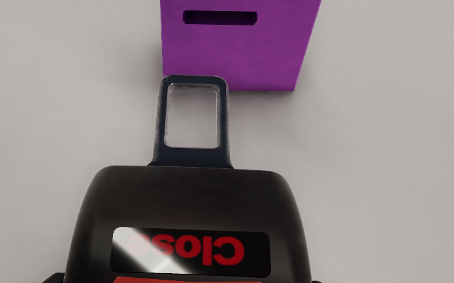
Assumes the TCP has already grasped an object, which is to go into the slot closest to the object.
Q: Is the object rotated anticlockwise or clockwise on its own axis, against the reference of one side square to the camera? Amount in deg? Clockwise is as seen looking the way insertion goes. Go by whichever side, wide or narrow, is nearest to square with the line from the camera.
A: clockwise, 1°

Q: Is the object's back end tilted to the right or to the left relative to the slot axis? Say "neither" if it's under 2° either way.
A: neither

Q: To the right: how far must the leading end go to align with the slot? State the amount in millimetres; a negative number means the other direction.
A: 7.8

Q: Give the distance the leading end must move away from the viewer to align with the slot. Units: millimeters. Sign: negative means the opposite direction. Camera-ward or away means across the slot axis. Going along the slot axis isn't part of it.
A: -3.9

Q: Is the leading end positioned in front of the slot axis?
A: no

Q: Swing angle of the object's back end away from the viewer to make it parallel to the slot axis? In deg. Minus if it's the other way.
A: 9

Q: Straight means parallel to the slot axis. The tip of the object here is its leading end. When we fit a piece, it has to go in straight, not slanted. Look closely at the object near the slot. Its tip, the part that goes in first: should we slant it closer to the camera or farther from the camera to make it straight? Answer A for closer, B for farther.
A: A

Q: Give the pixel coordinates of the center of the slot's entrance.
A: [219, 17]

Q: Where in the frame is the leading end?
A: [194, 77]

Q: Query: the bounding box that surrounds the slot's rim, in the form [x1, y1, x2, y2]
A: [182, 10, 258, 25]

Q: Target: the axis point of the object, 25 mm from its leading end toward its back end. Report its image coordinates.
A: [192, 141]

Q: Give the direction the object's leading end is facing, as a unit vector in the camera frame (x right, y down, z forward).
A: [0.03, -0.81, 0.58]

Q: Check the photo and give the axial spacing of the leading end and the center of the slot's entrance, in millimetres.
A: 19.5 mm

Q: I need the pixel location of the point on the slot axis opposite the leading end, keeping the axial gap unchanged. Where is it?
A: [221, 68]

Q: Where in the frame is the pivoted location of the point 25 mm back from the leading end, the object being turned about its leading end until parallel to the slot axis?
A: [193, 150]

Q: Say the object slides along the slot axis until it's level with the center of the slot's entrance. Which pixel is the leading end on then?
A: [194, 28]
